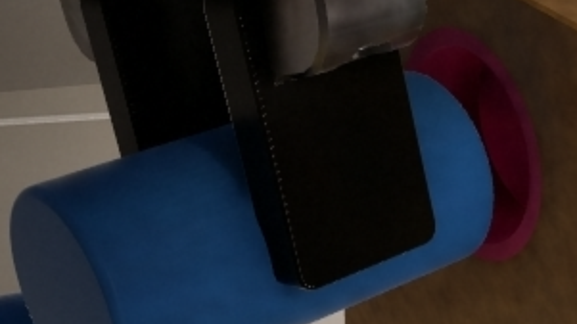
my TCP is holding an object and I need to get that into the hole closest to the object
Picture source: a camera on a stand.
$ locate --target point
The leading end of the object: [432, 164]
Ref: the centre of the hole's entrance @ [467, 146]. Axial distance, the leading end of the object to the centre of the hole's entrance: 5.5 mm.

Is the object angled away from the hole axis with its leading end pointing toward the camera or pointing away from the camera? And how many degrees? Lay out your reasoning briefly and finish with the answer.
If it were straight, the object would be seen about 59° from end-on
It's seen about 56° from end-on
Its tail end leans 59 - 56 = 3° toward the camera, so its leading end points away from the camera
Answer: away, 3°
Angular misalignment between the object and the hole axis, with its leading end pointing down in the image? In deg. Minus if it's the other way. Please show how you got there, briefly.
Leading end at [432, 164]
50 mm back along its center line: [120, 279]
If it were straight, that would be at [105, 260]
The difference has a component of 22.9 px down in the image
At about 7.98 px/mm, that's 22.9 / 7.98 = 2.9 mm
Its tail end leans asin(2.9 / 50) = 3° that way, so its leading end points up in the image
Answer: -3
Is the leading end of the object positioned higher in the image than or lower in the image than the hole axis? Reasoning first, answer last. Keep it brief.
Leading end at [432, 164], hole at [467, 146]
Gap along the axis ≈ 5.5 mm
Pushed straight in, it lands at [463, 156]
Its miss has a component of 8.2 px down in the image
Scale that way ≈ 6.78 px/mm
Offset = 8.2 / 6.78 = 1.2 mm
Answer: lower
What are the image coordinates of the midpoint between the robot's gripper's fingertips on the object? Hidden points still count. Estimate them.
[288, 244]
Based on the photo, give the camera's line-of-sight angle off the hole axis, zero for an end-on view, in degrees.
58°
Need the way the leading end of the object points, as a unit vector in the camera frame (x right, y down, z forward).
[0.72, -0.33, 0.62]
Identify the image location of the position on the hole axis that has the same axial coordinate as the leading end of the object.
[436, 155]
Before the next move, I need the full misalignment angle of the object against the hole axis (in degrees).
5°
